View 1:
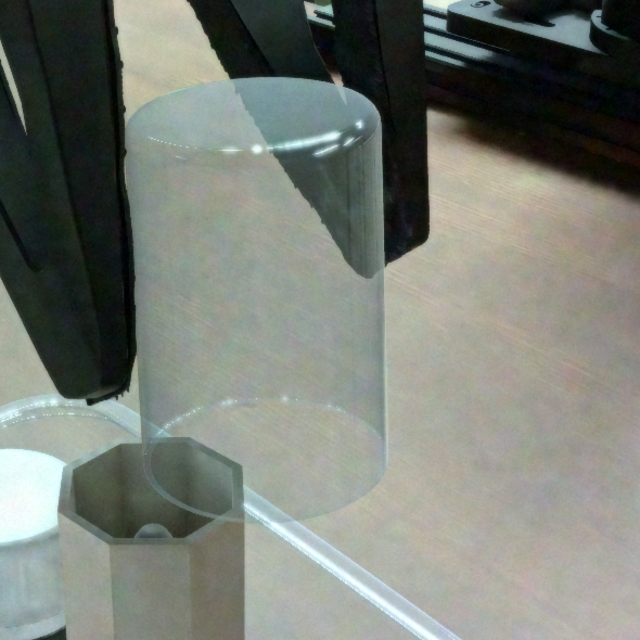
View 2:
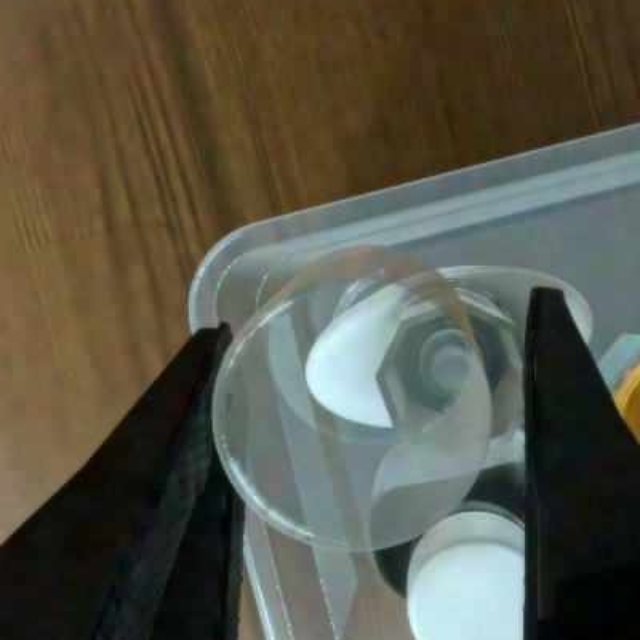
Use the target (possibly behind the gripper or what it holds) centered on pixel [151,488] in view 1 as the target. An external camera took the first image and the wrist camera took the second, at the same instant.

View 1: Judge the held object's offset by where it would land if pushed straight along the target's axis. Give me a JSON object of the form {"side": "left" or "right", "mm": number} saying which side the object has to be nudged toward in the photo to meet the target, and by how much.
{"side": "left", "mm": 14.8}

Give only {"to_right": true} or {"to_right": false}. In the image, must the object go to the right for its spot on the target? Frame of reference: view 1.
{"to_right": false}

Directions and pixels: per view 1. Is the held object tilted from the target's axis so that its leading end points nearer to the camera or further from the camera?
nearer

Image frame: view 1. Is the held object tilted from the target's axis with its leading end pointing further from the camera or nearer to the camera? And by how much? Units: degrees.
nearer, 3 degrees
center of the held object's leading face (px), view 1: (264, 456)
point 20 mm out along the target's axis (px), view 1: (146, 357)
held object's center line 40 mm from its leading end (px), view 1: (252, 166)
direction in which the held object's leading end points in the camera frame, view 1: [0.09, 0.90, 0.44]
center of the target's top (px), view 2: (456, 381)
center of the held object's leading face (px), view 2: (369, 346)
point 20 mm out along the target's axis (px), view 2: (462, 400)
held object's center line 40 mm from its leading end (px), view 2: (353, 406)
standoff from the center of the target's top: 0.46 cm
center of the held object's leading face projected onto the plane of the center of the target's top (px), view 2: (371, 344)
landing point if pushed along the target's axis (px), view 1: (264, 485)

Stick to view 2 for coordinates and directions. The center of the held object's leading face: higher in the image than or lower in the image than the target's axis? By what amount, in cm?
higher, 0.59 cm

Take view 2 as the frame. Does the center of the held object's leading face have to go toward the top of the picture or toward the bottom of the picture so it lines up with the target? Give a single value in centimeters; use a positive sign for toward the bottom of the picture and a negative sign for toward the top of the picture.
+0.59
